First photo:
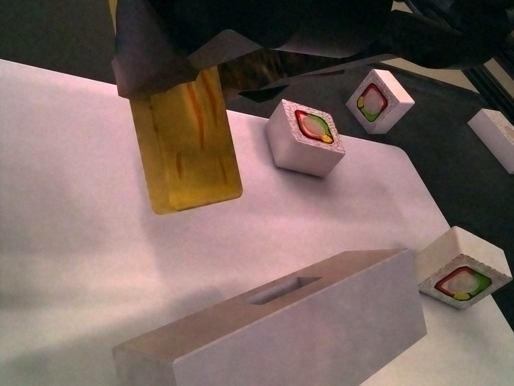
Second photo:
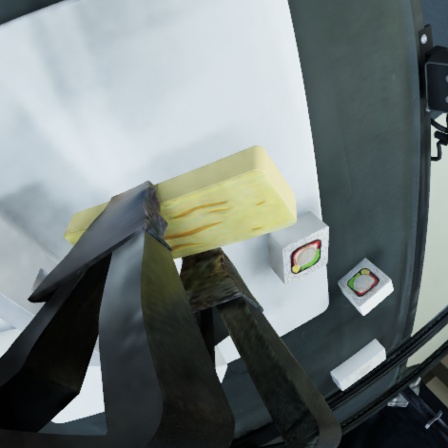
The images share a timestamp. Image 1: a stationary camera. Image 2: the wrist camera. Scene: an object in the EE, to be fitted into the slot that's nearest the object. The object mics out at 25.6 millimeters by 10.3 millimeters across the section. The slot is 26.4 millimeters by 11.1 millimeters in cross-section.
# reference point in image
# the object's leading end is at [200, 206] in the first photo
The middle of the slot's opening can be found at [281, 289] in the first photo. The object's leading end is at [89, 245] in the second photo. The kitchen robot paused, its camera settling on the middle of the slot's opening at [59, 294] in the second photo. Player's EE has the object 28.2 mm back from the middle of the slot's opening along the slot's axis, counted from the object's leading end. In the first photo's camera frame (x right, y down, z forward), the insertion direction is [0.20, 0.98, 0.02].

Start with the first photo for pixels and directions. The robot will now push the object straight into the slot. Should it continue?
Not yet. Shift the object 17.9 mm to the right. Then slide it straight in.
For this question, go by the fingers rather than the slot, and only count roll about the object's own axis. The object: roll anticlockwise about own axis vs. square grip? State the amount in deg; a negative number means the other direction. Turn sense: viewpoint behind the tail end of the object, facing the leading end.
-5
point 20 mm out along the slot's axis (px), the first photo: [267, 221]
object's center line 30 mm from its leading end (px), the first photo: [178, 103]
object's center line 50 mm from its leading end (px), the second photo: [203, 211]
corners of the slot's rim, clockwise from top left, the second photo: [40, 267], [84, 298], [77, 320], [31, 290]
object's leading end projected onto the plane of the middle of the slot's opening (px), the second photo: [44, 255]
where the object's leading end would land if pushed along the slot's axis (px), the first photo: [220, 303]
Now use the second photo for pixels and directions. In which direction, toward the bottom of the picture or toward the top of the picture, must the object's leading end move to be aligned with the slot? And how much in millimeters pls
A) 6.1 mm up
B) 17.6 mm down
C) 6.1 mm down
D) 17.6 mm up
B
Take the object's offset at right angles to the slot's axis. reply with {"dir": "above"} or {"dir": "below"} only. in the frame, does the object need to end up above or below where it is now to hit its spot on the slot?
{"dir": "below"}
